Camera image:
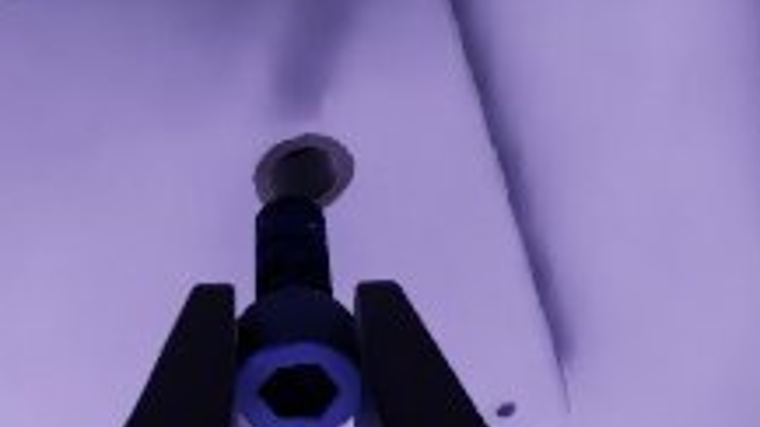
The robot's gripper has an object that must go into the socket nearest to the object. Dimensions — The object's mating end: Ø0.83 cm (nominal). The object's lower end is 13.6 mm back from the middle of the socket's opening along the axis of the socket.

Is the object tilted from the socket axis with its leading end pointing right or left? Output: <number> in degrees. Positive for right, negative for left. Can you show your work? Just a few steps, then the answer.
Leading end at (290, 222)
20 mm back along its center line: (291, 335)
If it were straight, that would be at (334, 343)
The difference has a component of 36.4 px left
At about 9.97 px/mm, that's 36.4 / 9.97 = 3.7 mm
Its rear end leans asin(3.7 / 20) = 11° that way, so its leading end points right
Answer: +11
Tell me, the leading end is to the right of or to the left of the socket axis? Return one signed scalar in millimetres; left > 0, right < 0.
+3.6
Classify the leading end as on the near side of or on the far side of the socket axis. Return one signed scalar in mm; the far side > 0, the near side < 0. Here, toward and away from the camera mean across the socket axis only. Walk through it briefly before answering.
Leading end at (290, 222), socket at (304, 175)
Gap along the axis ≈ 13.6 mm
Pushed straight in, it lands at (265, 154)
Its miss has a component of 33.4 px to the near side
Scale that way ≈ 6.32 px/mm
Offset = 33.4 / 6.32 = 5.3 mm
Answer: -5.3
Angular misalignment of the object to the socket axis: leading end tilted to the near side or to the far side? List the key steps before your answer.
Leading end at (290, 222)
20 mm back along its center line: (291, 335)
If it were straight, that would be at (334, 343)
The difference has a component of 19.6 px to the near side
At about 6.88 px/mm, that's 19.6 / 6.88 = 2.8 mm
Its rear end leans asin(2.8 / 20) = 8° that way, so its leading end points to the far side
Answer: Far side
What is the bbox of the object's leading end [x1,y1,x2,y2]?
[254, 192, 325, 251]
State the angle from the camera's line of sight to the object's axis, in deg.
34°
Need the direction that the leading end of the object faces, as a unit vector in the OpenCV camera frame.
[-0.02, -0.56, 0.83]
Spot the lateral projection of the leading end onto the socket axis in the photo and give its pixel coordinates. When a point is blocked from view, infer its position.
(331, 243)
